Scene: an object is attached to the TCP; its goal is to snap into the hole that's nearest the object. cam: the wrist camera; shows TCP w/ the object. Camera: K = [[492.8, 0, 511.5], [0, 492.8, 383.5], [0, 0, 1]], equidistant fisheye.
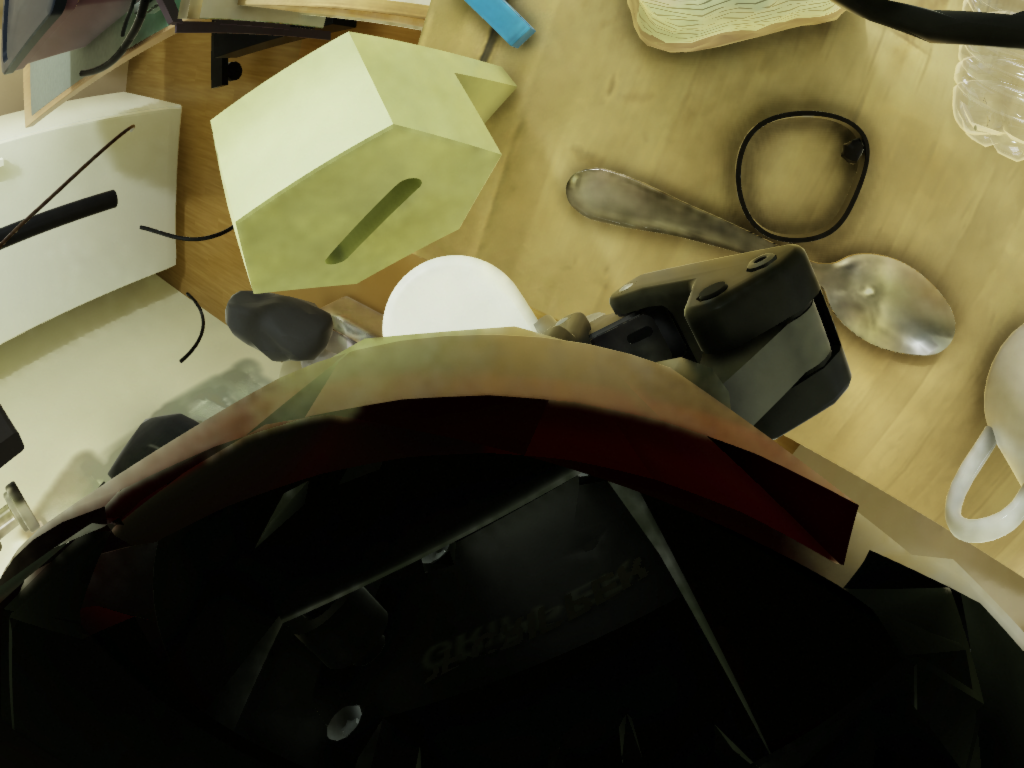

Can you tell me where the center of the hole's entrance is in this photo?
(369,224)
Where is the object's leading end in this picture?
(414,268)
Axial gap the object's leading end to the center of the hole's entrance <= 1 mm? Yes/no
No
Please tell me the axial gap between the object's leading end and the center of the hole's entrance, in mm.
21.5 mm
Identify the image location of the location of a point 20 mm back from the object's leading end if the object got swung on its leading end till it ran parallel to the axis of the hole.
(438,319)
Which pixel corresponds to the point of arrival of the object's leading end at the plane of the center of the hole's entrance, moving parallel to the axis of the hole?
(391,216)
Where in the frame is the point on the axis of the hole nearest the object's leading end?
(391,276)
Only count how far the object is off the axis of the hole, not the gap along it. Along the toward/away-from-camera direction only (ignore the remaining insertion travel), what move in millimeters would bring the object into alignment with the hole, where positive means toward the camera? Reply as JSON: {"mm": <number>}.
{"mm": 1.5}
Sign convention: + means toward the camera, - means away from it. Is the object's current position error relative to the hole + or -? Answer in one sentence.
The error is -.
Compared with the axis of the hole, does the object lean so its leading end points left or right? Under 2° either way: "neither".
Left
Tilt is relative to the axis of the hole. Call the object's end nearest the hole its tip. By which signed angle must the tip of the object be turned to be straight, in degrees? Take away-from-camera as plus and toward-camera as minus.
+13°
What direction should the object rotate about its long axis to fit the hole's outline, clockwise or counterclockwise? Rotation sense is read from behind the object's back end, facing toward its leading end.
Counterclockwise
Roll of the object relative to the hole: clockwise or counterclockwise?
Clockwise
